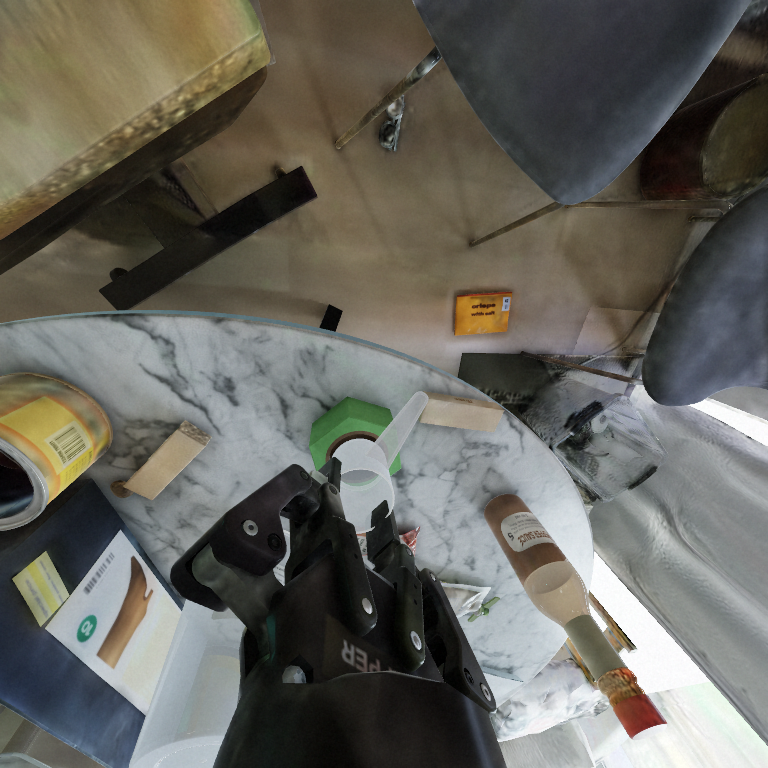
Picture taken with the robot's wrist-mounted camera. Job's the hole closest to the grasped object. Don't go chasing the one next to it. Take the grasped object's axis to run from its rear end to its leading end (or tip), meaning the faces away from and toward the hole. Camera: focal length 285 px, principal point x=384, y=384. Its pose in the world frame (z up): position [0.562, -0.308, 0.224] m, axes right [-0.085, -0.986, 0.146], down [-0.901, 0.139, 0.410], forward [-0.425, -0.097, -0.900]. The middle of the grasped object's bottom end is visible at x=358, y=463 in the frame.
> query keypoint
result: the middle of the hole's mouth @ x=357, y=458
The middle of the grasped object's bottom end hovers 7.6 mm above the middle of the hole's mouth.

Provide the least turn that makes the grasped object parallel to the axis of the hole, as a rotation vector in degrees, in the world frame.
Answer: [2, -12, 0]

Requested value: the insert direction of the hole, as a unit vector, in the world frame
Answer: [0.00, 0.00, -1.00]

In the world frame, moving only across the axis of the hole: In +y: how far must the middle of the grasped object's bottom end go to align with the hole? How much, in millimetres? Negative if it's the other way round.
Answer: +1

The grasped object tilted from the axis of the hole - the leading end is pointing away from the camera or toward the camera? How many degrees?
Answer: away, 11°

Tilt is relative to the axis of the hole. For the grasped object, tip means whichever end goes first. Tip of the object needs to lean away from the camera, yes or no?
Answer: No

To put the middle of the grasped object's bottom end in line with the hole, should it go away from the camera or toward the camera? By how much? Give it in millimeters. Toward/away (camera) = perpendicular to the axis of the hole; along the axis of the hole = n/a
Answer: 0 mm

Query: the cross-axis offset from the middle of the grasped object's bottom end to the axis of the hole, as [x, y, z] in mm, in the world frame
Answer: [-0.3, 0.5, 0.0]
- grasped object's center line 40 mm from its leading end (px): x=359, y=493
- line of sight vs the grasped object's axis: 29°
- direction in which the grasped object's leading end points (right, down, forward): [-0.09, -0.23, 0.97]
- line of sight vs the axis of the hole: 39°
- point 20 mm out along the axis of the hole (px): x=359, y=475
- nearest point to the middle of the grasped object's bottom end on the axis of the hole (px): x=358, y=464
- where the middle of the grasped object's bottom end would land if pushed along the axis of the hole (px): x=358, y=457
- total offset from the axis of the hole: 1 mm
